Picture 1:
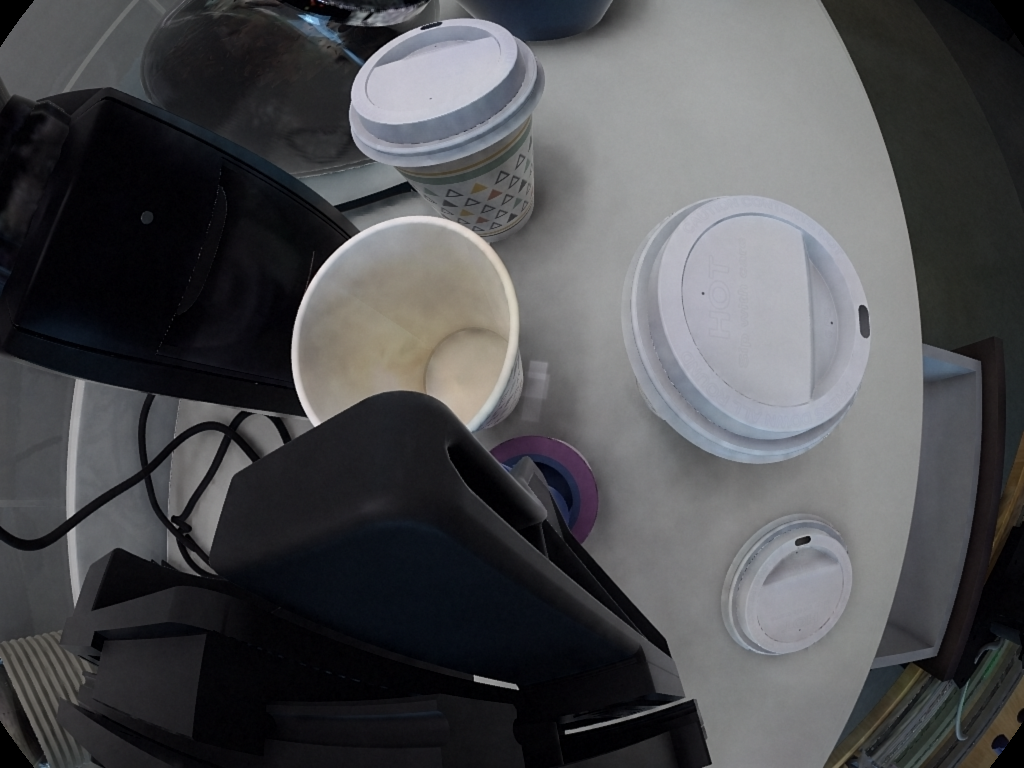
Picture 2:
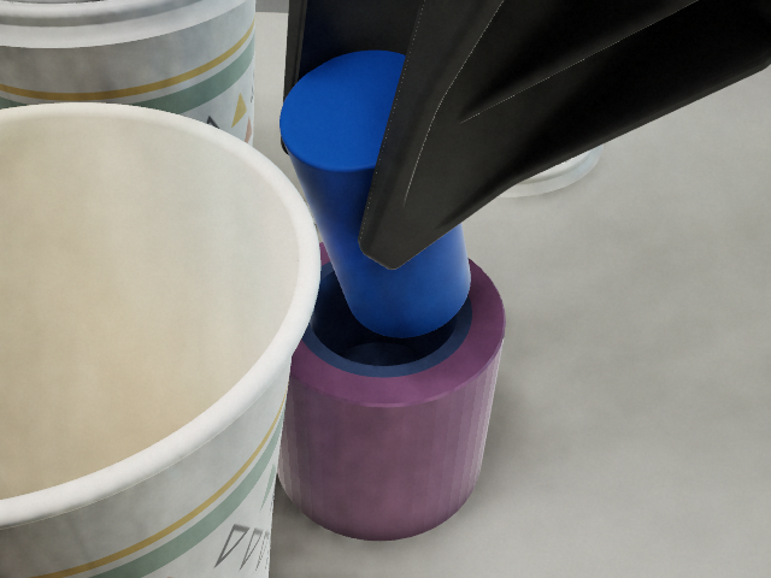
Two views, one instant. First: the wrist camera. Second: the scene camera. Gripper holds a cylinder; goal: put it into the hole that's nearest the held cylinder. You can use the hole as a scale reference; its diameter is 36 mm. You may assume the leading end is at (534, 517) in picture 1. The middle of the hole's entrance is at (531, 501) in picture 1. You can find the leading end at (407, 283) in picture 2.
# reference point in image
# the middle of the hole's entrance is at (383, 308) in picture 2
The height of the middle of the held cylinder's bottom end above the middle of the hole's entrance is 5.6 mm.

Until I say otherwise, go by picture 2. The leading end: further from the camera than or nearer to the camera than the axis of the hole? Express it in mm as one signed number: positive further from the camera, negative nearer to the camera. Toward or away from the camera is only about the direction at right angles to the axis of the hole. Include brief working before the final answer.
Leading end at (407, 283), hole at (383, 308)
Gap along the axis ≈ 5.6 mm
Pushed straight in, it lands at (406, 300)
Its miss has a component of 9.4 px further from the camera
Scale that way ≈ 2.96 px/mm
Offset = 9.4 / 2.96 = 3.2 mm
=> 3.2
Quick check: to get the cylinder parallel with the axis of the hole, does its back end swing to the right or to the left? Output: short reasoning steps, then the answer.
Leading end at (407, 283)
50 mm back along its center line: (368, 139)
If it were straight, that would be at (418, 98)
The difference has a component of 48.1 px to the left
At about 5.22 px/mm, that's 48.1 / 5.22 = 9.2 mm
Its back end leans asin(9.2 / 50) = 11° that way, so its leading end points to the right
=> Right
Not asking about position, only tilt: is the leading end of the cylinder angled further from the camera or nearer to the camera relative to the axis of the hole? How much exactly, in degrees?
14 deg further
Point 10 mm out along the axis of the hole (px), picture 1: (528, 505)
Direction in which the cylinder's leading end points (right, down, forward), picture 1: [0.35, 0.35, 0.87]
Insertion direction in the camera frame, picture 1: [0.17, 0.14, 0.98]
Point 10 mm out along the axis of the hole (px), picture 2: (384, 278)
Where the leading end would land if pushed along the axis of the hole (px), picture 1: (536, 515)
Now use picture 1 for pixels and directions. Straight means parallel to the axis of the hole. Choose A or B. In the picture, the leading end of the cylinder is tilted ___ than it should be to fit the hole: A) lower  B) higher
A
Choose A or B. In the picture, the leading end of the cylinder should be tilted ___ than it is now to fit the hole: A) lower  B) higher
B
